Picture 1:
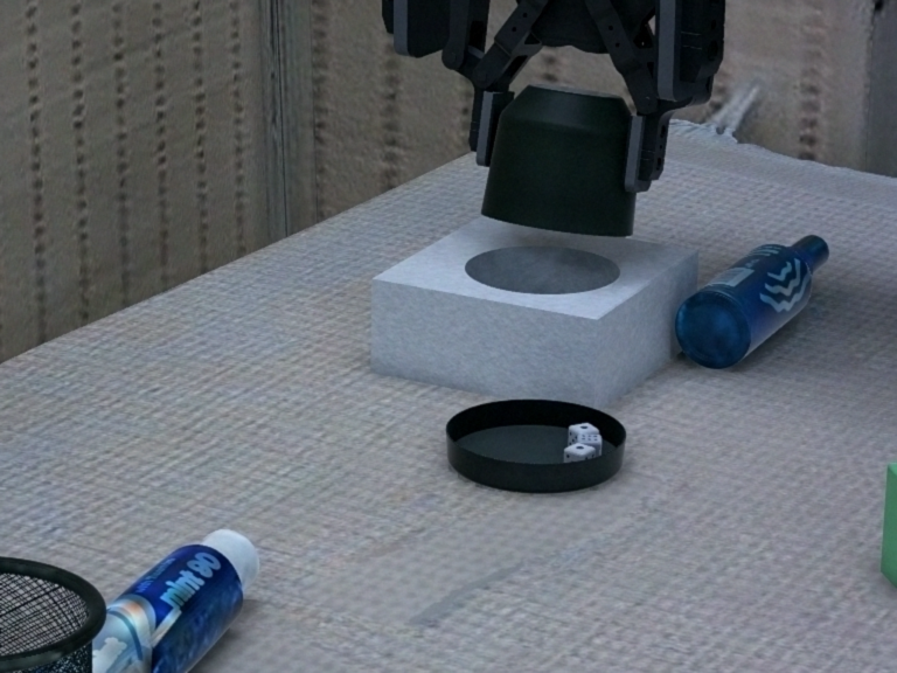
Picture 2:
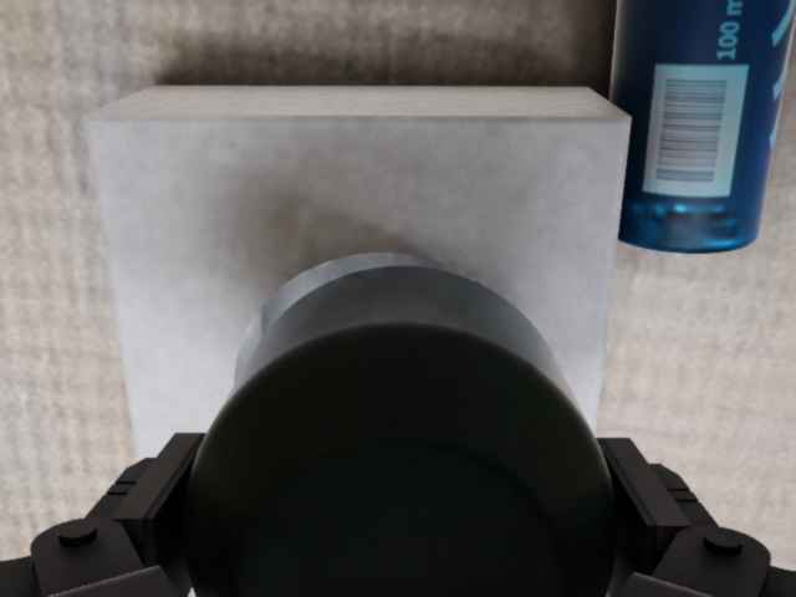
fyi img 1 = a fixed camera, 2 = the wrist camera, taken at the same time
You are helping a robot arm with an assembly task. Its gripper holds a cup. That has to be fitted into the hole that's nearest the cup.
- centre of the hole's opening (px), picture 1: (542, 269)
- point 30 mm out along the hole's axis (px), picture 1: (544, 211)
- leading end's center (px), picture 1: (556, 223)
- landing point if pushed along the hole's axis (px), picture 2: (404, 382)
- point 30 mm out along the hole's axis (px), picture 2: (378, 464)
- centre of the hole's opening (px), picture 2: (384, 395)
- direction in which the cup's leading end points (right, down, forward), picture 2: [0.01, -0.17, 0.99]
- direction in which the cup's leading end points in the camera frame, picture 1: [-0.14, 0.98, 0.14]
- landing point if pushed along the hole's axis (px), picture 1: (555, 269)
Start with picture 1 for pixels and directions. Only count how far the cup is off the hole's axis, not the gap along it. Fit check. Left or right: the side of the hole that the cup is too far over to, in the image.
Right
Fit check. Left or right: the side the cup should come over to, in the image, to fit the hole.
Left
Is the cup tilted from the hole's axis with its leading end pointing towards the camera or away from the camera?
towards
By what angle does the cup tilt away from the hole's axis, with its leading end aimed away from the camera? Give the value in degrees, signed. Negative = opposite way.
-11.4
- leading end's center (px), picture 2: (402, 433)
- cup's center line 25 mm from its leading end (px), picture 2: (401, 477)
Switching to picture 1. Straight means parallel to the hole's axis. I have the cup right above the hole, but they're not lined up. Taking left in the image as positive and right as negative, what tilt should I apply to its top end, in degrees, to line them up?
6.2°
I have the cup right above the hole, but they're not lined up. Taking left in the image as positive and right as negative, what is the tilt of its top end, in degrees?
-6.2°
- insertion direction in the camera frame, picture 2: [0.03, -0.39, 0.92]
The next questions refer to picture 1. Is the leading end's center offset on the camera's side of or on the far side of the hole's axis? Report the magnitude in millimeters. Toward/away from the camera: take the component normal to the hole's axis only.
2 mm to the far side
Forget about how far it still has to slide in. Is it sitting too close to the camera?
No
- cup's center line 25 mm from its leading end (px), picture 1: (563, 173)
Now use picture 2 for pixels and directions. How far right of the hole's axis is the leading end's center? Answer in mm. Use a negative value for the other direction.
5
